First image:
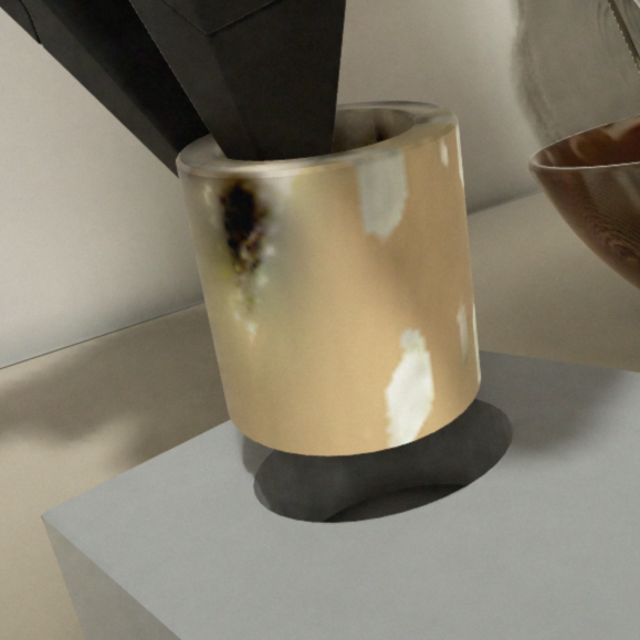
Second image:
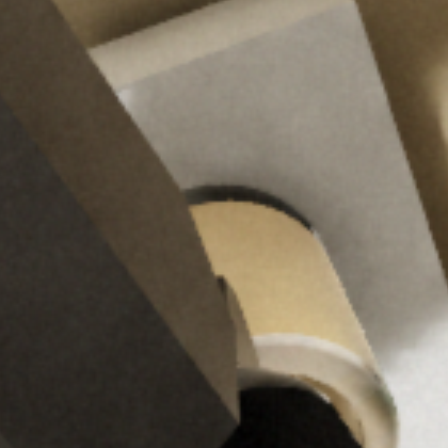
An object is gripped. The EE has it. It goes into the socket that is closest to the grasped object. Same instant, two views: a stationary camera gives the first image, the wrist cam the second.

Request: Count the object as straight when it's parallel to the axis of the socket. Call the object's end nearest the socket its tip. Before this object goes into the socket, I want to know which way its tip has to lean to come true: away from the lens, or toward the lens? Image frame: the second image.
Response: Away from the lens
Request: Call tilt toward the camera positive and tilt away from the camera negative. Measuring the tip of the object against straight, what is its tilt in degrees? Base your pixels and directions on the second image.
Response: +11°
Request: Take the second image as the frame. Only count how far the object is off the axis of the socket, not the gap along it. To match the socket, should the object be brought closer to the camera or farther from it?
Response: Farther
